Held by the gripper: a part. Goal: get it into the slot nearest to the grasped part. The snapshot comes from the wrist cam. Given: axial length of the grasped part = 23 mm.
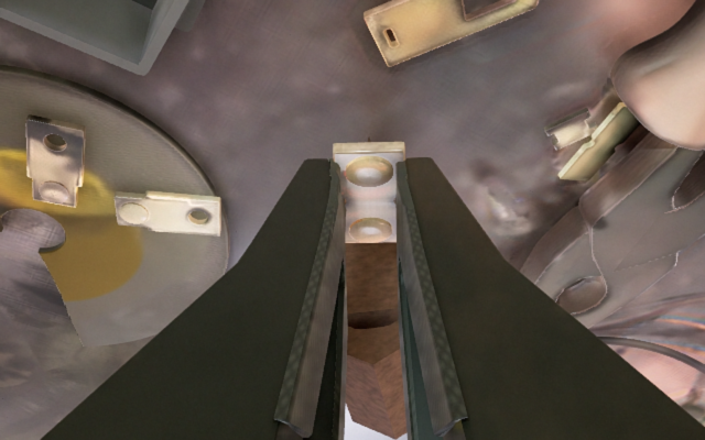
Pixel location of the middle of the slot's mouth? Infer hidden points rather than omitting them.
(372, 319)

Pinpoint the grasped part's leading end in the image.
(371, 241)

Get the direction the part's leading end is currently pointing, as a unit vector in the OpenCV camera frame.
[0.03, 0.55, 0.84]

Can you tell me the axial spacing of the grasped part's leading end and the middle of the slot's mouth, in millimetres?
24.9

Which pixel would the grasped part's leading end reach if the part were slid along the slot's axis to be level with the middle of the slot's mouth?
(394, 334)

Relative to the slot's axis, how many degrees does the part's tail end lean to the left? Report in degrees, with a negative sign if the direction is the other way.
-7

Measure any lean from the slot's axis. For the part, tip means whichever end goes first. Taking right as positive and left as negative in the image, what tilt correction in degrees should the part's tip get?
7°

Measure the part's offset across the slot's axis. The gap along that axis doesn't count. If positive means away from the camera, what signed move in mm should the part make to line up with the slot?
+4.6 mm

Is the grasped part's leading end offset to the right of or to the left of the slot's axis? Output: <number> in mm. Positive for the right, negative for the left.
3.2

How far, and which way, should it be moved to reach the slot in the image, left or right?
3.2 mm left

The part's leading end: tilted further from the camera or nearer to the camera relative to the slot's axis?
further

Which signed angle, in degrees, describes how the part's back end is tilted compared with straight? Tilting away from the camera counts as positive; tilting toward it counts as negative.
-13°
